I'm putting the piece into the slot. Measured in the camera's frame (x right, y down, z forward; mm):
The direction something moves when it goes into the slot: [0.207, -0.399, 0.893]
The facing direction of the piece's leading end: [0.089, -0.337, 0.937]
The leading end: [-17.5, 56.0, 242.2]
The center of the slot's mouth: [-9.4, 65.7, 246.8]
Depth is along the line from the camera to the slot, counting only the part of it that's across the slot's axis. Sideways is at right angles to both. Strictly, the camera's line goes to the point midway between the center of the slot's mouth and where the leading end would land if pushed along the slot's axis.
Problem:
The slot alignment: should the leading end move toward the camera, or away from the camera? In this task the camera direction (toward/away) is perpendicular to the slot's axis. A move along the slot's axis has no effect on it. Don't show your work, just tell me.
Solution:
Away
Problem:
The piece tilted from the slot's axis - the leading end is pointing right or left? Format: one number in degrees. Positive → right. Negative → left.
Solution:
-5
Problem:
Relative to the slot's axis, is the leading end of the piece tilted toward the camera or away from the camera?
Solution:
Away
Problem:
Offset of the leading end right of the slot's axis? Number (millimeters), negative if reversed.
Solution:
-11.0
